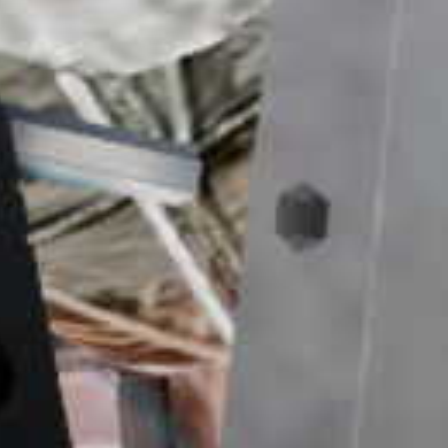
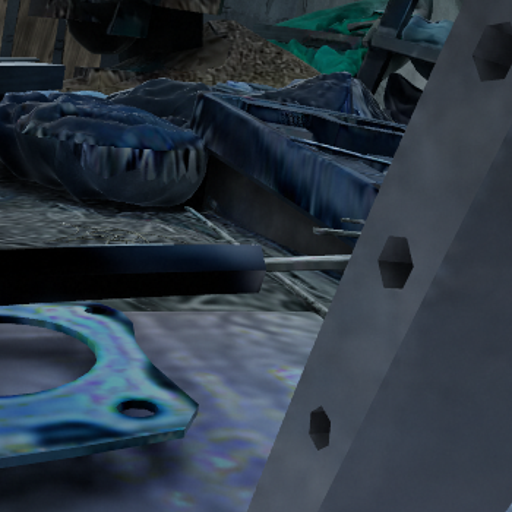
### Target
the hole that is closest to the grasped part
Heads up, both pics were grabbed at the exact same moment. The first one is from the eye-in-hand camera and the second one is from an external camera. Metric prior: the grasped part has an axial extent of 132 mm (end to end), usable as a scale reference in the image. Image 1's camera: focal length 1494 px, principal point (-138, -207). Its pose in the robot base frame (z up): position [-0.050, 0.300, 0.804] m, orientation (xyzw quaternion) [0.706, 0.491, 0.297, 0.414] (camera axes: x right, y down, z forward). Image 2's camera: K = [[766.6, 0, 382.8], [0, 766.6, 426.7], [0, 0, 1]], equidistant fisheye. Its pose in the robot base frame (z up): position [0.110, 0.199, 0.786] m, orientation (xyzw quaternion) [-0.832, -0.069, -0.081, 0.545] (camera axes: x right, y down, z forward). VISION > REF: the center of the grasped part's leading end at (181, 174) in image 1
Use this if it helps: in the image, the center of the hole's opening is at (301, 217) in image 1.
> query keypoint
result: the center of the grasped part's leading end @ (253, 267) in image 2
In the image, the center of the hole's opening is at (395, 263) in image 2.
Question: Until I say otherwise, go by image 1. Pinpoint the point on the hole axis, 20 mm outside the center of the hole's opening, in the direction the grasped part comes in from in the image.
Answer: (165, 191)

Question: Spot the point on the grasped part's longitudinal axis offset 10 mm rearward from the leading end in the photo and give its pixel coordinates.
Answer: (102, 157)

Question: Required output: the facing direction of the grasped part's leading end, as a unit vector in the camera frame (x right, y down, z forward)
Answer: [0.85, 0.28, 0.45]

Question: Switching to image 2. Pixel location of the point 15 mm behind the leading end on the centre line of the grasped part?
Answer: (121, 270)

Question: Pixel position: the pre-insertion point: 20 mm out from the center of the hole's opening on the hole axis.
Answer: (240, 252)

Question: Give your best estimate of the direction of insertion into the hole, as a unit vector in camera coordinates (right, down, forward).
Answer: [0.83, -0.05, 0.56]

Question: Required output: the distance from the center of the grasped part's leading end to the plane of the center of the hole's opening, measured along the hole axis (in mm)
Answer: 18.0

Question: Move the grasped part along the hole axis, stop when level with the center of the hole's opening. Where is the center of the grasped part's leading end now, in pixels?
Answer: (389, 276)

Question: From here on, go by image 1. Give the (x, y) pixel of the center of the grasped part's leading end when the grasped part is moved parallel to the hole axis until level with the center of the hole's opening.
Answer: (302, 199)

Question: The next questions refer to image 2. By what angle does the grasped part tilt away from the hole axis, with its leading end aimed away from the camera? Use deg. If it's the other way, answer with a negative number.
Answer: 3

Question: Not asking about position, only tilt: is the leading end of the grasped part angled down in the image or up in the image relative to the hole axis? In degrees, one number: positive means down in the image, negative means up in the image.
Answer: -3

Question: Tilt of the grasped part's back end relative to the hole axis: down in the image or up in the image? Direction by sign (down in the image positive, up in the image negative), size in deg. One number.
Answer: 3

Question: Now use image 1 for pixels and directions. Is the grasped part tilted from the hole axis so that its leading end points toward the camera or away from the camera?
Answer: Toward

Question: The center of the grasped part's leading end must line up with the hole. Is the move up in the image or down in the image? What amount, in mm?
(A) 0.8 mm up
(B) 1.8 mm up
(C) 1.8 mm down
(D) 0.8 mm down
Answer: C

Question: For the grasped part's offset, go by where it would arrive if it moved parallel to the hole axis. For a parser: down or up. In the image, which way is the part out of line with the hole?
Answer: up
